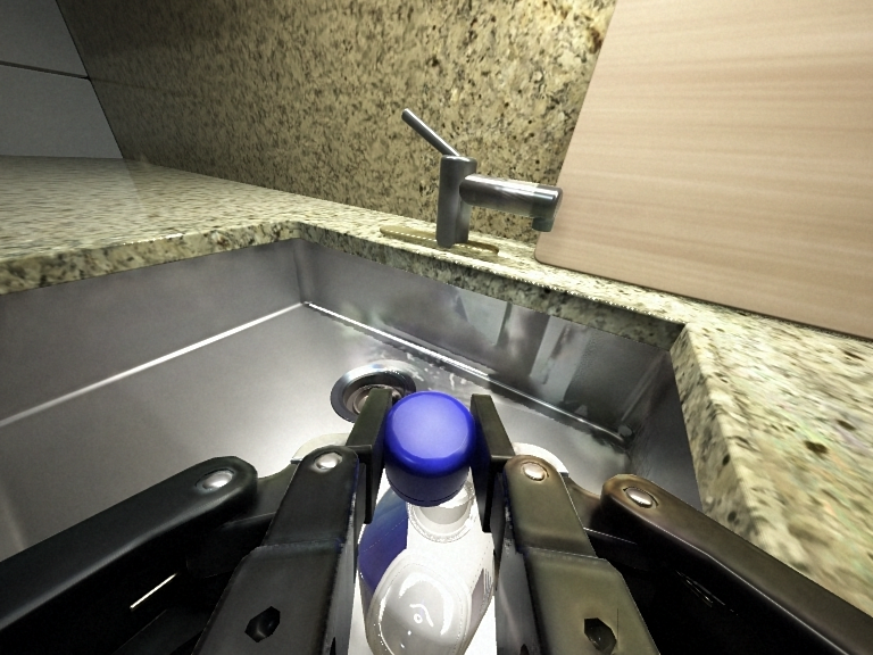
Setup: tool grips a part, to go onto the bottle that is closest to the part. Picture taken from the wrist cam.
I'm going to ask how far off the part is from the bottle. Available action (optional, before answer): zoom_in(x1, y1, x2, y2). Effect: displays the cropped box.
zoom_in(320, 380, 530, 590)
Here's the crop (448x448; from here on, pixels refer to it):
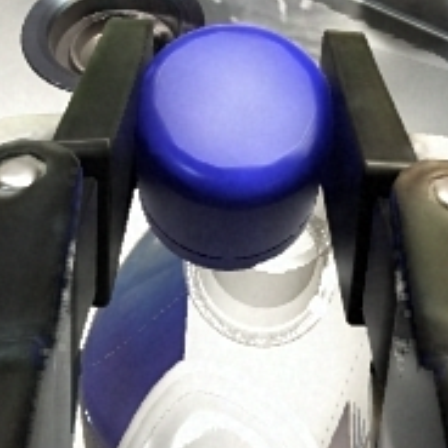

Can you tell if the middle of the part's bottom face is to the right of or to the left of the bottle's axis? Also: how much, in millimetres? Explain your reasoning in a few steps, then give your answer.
Lower end at (228, 173), bottle at (271, 197)
Gap along the axis ≈ 11.9 mm
Pushed straight on, it lands at (224, 214)
Its miss has a component of 44.4 px to the left
Scale that way ≈ 5.59 px/mm
Offset = 44.4 / 5.59 = 7.9 mm
Answer: 7.9 mm left

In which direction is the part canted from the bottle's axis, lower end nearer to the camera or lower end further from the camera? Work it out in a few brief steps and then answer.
If it were straight, the part would be seen about 33° from end-on
It's seen about 29° from end-on
Its top leans 33 - 29 = 4° nearer to the camera, so its lower end points further from the camera
Answer: Further

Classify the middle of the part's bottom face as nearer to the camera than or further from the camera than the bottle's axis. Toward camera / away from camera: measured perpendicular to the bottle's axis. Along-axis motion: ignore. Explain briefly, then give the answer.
Lower end at (228, 173), bottle at (271, 197)
Gap along the axis ≈ 11.9 mm
Pushed straight on, it lands at (224, 214)
Its miss has a component of 24.6 px nearer to the camera
Scale that way ≈ 5.35 px/mm
Offset = 24.6 / 5.35 = 4.6 mm
Answer: Nearer
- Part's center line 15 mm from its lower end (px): (233, 121)
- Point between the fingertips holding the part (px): (232, 77)
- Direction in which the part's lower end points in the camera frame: [-0.07, 0.81, 0.58]
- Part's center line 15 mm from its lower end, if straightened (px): (234, 115)
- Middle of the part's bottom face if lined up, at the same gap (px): (277, 157)
